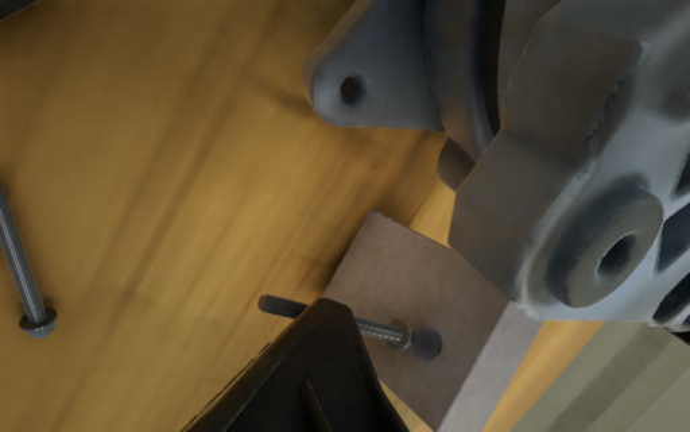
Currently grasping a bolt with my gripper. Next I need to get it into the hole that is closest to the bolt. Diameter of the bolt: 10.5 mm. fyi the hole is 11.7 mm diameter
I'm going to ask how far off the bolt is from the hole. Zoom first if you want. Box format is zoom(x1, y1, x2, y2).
zoom(330, 280, 470, 420)
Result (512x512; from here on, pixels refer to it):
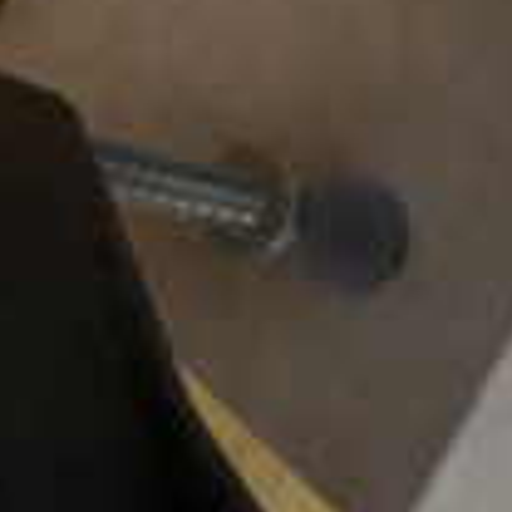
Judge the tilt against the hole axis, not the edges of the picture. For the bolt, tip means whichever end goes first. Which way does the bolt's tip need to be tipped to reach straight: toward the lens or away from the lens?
Away from the lens, by 4°.
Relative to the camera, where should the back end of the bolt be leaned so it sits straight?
Toward the camera
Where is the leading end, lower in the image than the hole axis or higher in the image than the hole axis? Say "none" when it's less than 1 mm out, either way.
none
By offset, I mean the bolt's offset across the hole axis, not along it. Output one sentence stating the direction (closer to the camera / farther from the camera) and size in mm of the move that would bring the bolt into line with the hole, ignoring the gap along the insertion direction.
Move it 5.7 mm closer to the camera.
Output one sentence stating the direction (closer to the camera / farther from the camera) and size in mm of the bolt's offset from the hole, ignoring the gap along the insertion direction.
The bolt is 5.7 mm farther from the camera.
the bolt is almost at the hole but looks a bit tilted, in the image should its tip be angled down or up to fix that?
its tip should be angled down.
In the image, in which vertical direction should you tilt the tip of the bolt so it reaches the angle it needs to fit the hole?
Down
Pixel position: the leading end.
(286, 211)
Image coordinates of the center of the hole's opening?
(352, 234)
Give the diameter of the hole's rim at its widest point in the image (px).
131 px
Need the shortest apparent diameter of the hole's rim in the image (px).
109 px
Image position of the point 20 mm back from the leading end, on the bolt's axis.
(138, 175)
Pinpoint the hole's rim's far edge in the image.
(301, 217)
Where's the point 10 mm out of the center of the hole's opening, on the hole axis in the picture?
(291, 214)
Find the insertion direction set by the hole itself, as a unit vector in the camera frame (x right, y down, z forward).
[0.66, 0.37, 0.65]
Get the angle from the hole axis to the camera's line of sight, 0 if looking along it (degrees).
34 deg
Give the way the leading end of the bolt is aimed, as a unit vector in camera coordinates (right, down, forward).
[0.73, 0.32, 0.61]
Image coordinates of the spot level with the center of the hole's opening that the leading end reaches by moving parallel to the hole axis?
(303, 216)
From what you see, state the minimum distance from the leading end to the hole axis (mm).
5.7 mm
